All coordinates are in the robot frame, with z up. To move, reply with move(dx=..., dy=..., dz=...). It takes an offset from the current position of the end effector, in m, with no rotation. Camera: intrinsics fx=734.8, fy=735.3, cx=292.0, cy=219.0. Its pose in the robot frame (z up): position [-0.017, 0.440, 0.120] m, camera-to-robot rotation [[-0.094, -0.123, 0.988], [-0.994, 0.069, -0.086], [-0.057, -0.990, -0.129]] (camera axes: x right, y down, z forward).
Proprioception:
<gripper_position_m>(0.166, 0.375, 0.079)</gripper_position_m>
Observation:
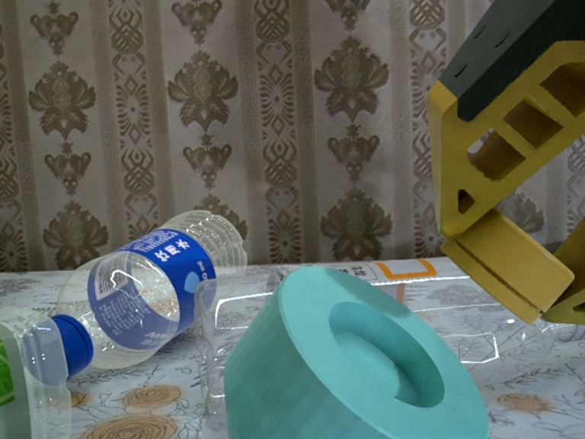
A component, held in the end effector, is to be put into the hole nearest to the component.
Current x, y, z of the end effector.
(0.166, 0.375, 0.079)
